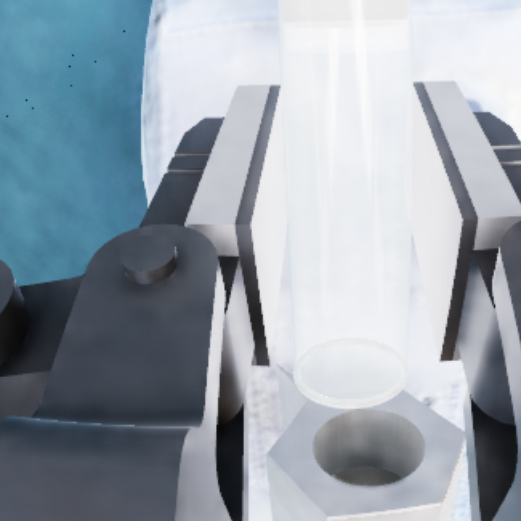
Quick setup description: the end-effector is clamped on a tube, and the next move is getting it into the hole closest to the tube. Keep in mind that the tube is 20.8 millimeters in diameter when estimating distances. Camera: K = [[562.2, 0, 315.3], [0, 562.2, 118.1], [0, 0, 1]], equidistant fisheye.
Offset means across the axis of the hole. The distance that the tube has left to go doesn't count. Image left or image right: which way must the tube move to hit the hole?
Image right
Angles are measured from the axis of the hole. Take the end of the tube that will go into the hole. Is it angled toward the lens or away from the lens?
Toward the lens
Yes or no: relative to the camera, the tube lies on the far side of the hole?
No
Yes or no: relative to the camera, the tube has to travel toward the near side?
No
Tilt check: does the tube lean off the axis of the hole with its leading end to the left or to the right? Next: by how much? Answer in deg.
1° right
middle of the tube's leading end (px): [350, 373]
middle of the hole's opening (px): [369, 445]
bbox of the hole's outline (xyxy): [312, 409, 425, 486]
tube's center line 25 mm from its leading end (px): [349, 251]
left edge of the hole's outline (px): [312, 443]
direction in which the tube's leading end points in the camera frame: [0.03, 0.98, 0.19]
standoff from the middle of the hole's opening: 20.1 mm
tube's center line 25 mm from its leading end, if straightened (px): [352, 253]
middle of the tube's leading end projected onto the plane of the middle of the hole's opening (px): [349, 448]
